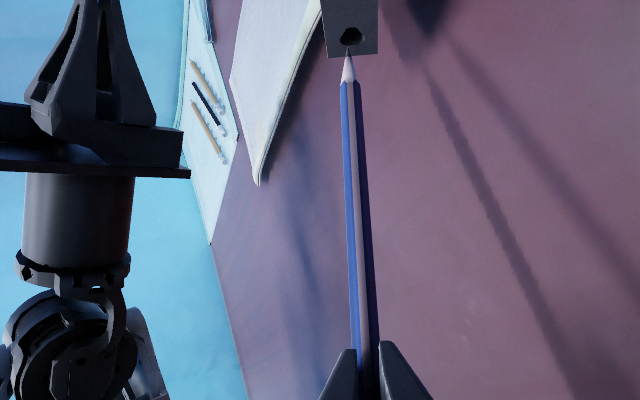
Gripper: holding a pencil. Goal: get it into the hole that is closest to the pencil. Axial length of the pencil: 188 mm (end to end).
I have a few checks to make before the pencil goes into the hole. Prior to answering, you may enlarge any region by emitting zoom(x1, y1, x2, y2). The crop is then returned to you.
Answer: zoom(270, 10, 380, 120)
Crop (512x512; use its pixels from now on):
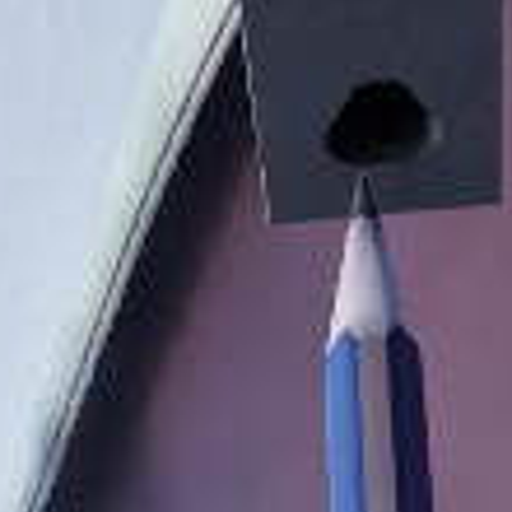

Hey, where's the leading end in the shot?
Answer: (362, 174)

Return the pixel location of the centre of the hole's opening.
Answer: (381, 127)

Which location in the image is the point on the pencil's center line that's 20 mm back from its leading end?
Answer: (373, 364)

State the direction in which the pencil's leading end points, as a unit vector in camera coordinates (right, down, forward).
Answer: [-0.01, -0.86, 0.50]

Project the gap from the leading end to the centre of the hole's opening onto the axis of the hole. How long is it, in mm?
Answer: 2 mm

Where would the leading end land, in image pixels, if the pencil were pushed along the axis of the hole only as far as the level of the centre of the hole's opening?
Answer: (361, 151)

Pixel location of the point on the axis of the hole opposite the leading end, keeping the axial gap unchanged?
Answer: (383, 150)

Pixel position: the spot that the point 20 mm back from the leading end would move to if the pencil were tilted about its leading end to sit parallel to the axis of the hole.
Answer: (371, 379)

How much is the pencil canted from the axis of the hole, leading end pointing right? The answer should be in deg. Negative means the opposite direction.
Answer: -1

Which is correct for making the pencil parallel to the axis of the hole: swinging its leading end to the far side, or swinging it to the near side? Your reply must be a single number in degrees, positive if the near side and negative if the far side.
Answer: +5

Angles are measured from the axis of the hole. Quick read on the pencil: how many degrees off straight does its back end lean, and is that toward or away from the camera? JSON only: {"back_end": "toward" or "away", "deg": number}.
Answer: {"back_end": "toward", "deg": 5}

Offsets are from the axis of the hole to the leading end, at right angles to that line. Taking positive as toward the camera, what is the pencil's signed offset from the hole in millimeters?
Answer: -2 mm

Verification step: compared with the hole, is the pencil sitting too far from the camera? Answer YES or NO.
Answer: YES

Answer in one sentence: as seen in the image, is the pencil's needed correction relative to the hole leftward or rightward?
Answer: Its needed correction is rightward.

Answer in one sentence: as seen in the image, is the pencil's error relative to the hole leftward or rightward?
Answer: Its error is leftward.
